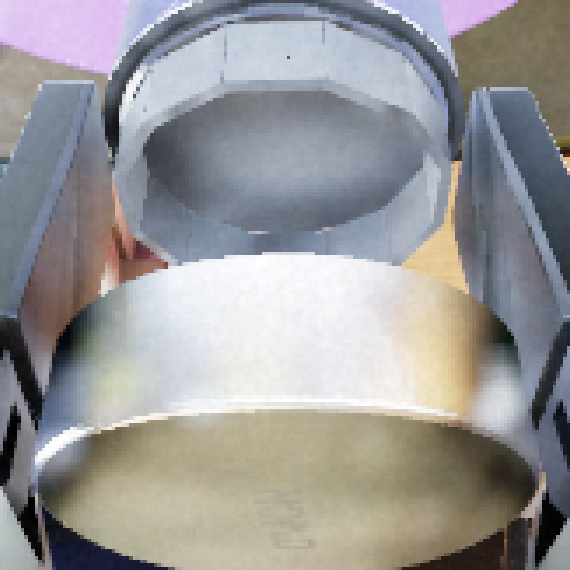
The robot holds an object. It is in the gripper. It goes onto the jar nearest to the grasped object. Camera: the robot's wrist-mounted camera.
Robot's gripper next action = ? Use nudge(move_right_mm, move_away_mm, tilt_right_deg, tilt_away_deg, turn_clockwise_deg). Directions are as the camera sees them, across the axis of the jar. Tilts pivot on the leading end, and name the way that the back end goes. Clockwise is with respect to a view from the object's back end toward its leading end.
nudge(-0.4, -0.7, 0, 3, 0)
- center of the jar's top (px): (283, 204)
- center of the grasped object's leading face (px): (286, 394)
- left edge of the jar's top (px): (115, 201)
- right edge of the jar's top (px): (451, 202)
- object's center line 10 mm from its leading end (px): (286, 492)
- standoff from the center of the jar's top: 22.7 mm
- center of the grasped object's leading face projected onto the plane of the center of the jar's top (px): (286, 208)
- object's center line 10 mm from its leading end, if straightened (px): (285, 494)
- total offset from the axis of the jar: 0.8 mm
